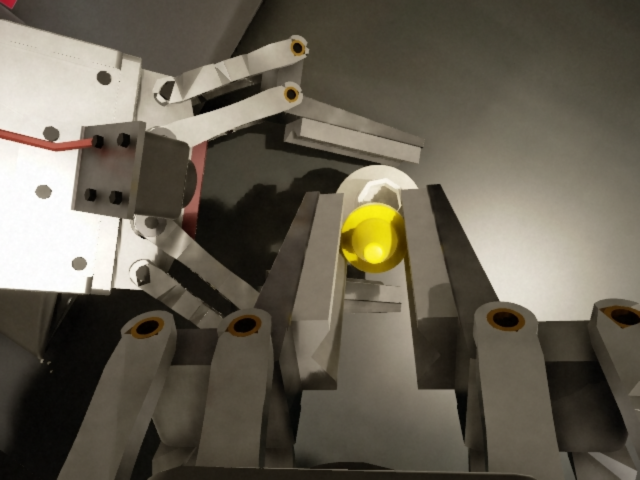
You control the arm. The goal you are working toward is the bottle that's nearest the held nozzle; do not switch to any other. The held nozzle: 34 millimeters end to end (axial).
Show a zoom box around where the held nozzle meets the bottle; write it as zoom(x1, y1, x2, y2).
zoom(250, 140, 450, 340)
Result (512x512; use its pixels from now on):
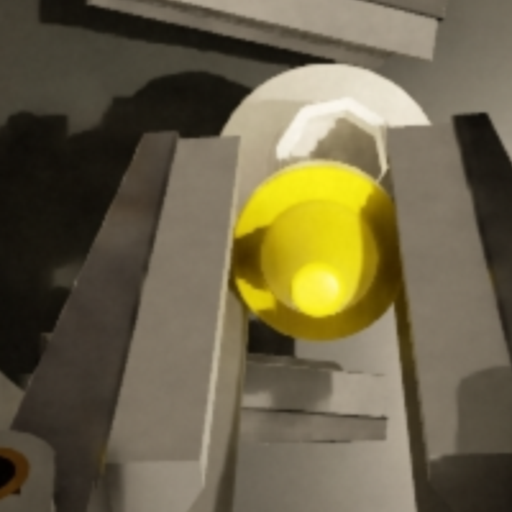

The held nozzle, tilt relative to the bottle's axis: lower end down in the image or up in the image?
up

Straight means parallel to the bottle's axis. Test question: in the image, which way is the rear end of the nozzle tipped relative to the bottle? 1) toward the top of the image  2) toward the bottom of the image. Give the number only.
2

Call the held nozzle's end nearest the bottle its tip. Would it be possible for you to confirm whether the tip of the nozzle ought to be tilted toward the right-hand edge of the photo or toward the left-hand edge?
It ought to be tilted toward the left-hand edge.

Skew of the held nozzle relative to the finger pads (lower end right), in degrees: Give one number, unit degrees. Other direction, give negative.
-1

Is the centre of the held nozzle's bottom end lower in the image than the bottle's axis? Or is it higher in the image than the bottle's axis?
lower

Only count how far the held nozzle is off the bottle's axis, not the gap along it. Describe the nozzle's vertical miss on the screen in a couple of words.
Too far down

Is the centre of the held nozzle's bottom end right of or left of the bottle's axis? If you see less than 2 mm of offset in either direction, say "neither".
left

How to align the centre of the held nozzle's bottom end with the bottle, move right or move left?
right

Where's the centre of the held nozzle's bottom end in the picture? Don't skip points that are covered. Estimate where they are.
(319, 241)

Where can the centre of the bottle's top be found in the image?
(337, 158)

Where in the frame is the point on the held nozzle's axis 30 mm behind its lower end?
(318, 283)

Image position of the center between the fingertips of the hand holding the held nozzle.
(316, 207)

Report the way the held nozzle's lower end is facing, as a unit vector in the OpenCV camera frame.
[0.12, -0.15, 0.98]

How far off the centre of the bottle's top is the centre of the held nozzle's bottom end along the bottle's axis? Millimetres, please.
Hard to tell when looking along the axis: about 0 to 8 mm. A side view would settle it.

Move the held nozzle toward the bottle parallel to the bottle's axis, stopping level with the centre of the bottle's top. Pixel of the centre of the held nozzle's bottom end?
(318, 242)

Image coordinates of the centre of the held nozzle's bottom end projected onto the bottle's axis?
(339, 155)
